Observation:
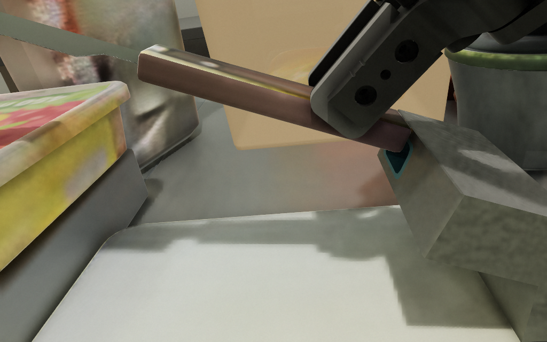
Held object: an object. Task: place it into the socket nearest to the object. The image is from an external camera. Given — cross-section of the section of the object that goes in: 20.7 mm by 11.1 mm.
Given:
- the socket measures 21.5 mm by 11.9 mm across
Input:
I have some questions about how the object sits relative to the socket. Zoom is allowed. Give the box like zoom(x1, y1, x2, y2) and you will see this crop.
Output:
zoom(240, 20, 470, 250)
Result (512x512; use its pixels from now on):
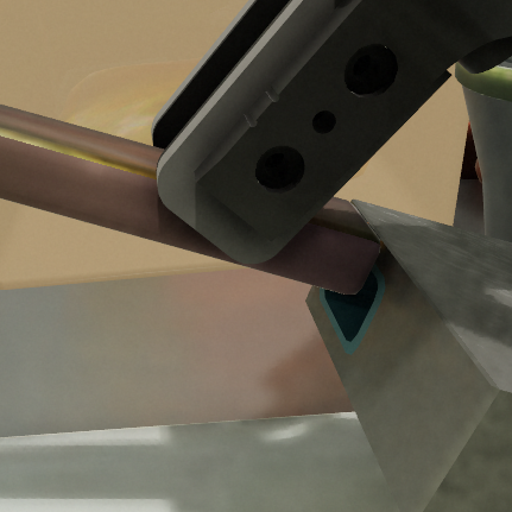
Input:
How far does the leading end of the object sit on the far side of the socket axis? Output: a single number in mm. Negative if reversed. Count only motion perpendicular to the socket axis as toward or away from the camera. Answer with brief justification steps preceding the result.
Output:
Leading end at (359, 249), socket at (349, 289)
Gap along the axis ≈ 1.4 mm
Pushed straight in, it lands at (367, 251)
Its miss has a component of 5.4 px to the near side
Scale that way ≈ 2.3 px/mm
Offset = 5.4 / 2.3 = 2.3 mm
Answer: -2.3
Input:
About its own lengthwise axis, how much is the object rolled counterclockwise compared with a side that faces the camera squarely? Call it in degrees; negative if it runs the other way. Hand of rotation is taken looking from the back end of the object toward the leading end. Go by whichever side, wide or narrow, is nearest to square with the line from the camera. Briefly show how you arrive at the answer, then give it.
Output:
Across its leading end, its midline runs from (346, 276) to (372, 222)
Square to the camera, that would run from (349, 278) to (369, 220)
So it's rolled about 17° clockwise
Answer: -17
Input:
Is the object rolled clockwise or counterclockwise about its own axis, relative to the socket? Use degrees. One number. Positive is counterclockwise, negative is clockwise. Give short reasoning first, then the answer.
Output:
Across its leading end, its midline runs from (346, 276) to (372, 222)
Matched to the socket, that would run from (346, 276) to (372, 222)
So it's rolled about 0°
Answer: 0
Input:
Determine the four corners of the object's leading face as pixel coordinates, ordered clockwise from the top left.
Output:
(357, 202), (390, 244), (361, 301), (333, 254)
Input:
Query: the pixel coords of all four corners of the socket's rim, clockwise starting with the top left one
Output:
(348, 235), (381, 285), (350, 348), (321, 291)
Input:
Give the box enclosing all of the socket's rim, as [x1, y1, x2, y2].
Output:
[321, 235, 381, 348]
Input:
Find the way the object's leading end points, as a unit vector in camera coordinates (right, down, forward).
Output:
[0.96, 0.25, 0.08]
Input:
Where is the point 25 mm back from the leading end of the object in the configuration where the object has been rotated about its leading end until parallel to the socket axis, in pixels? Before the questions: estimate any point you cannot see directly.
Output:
(219, 211)
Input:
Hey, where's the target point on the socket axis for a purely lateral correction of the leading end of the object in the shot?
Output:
(341, 287)
